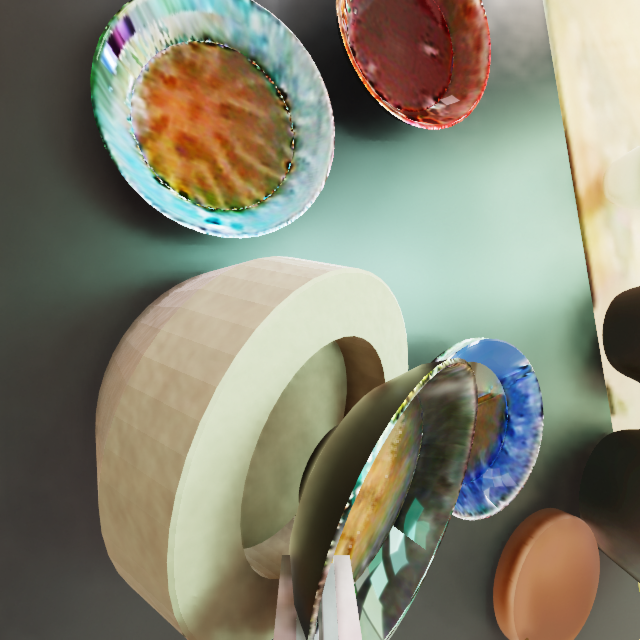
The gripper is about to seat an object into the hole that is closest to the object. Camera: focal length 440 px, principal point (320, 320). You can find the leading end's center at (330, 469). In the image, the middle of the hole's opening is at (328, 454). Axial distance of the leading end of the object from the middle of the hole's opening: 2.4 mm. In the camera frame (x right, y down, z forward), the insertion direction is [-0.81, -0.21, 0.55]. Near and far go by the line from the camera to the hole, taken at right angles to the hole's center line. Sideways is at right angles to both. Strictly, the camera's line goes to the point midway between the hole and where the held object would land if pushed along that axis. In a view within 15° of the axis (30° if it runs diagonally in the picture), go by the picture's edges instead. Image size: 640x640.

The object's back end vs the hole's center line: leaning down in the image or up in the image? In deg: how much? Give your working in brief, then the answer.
Leading end at (330, 469)
20 mm back along its center line: (390, 502)
If it were straight, that would be at (392, 498)
The difference has a component of 4.4 px down in the image
At about 3.91 px/mm, that's 4.4 / 3.91 = 1.1 mm
Its back end leans asin(1.1 / 20) = 3° that way, so its leading end points up in the image
Answer: 3° down

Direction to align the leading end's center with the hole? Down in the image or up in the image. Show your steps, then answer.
Leading end at (330, 469), hole at (328, 454)
Gap along the axis ≈ 2.4 mm
Pushed straight in, it lands at (323, 465)
Its miss has a component of 12.6 px down in the image
Scale that way ≈ 3.5 px/mm
Offset = 12.6 / 3.5 = 3.6 mm
Answer: up

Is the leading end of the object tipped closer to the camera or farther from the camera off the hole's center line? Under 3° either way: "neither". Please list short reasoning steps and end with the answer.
Leading end at (330, 469)
20 mm back along its center line: (390, 502)
If it were straight, that would be at (392, 498)
The difference has a component of 0.2 px closer to the camera
At about 1.18 px/mm, that's 0.2 / 1.18 = 0.2 mm
Its back end leans asin(0.2 / 20) = 1° that way, so its leading end points farther from the camera
Answer: neither

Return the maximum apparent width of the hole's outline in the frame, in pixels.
258

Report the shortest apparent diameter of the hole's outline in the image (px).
114

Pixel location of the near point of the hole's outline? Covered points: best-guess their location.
(265, 422)

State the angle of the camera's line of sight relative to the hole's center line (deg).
63

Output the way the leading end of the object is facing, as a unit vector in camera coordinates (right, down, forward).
[-0.78, -0.25, 0.57]

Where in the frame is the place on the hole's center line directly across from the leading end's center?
(334, 457)
